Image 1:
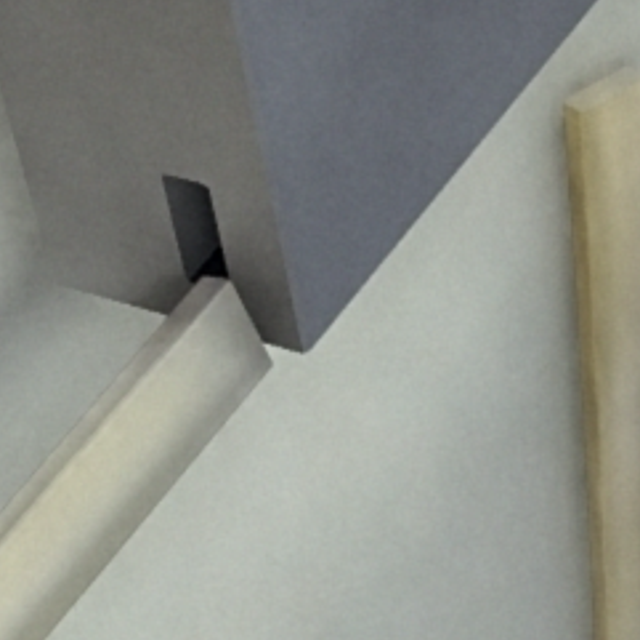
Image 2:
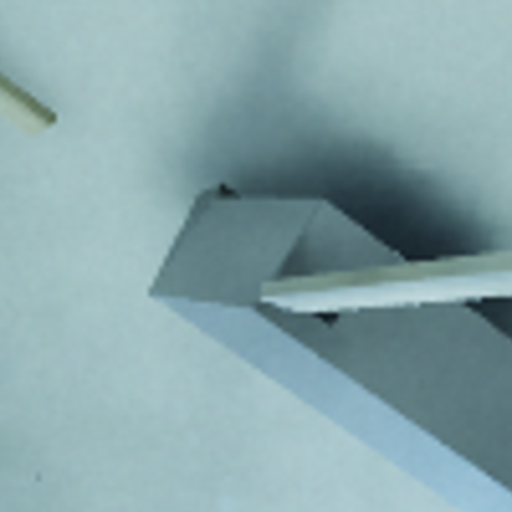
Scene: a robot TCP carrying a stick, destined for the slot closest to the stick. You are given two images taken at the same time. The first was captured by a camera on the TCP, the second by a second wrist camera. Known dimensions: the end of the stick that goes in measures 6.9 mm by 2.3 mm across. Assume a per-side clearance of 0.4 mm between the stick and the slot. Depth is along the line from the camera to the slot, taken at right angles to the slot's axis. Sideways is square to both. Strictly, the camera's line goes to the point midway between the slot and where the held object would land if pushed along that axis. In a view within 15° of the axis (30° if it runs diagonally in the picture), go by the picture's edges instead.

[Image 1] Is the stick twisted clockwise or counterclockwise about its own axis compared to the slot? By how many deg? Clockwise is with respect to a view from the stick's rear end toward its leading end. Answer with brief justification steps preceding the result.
Across its leading end, its midline runs from (215, 276) to (260, 364)
Matched to the slot, that would run from (226, 278) to (249, 362)
So it's rolled about 14° counterclockwise
Answer: 14° counterclockwise
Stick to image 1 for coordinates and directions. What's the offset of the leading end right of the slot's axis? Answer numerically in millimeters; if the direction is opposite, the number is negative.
+4.9
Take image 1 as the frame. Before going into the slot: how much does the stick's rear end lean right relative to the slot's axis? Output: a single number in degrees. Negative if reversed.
-1
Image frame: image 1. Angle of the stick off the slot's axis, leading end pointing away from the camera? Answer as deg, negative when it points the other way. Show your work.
Leading end at (238, 321)
10 mm back along its center line: (134, 439)
If it were straight, that would be at (141, 435)
The difference has a component of 7.9 px farther from the camera
At about 9.99 px/mm, that's 7.9 / 9.99 = 0.8 mm
Its rear end leans asin(0.8 / 10) = 5° that way, so its leading end points closer to the camera
Answer: -5
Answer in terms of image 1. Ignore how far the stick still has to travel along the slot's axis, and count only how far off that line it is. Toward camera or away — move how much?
2.2 mm toward the camera.
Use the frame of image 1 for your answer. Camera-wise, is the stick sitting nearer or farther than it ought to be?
farther
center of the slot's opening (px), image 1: (197, 234)
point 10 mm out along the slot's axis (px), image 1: (98, 347)
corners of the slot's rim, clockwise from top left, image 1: (160, 173), (208, 185), (233, 294), (186, 281)
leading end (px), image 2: (282, 297)
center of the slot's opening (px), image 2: (316, 301)
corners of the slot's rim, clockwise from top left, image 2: (300, 275), (344, 307), (331, 327), (287, 295)
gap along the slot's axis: 1.0 mm
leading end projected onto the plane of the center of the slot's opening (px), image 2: (279, 297)
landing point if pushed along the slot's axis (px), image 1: (247, 310)
